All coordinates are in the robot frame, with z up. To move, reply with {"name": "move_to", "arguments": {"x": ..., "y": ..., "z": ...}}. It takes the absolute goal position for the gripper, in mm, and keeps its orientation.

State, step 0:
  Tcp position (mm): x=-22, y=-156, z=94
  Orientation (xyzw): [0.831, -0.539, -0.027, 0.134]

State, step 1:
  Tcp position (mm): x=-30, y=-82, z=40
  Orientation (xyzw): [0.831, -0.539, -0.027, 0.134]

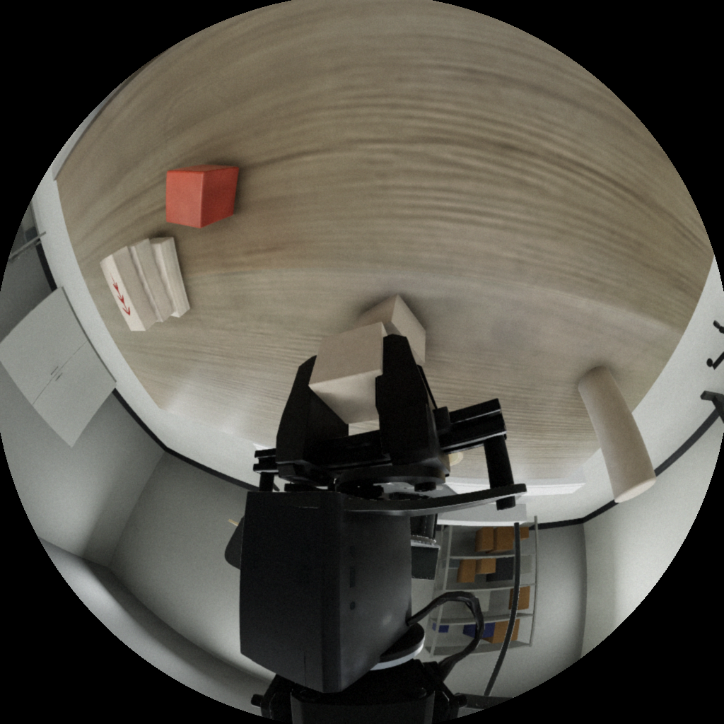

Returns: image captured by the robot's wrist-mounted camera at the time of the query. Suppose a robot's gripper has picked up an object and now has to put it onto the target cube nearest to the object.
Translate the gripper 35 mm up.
{"name": "move_to", "arguments": {"x": -30, "y": -82, "z": 75}}
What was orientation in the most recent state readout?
[0.831, -0.539, -0.027, 0.134]
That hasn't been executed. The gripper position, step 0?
x=-22, y=-156, z=94
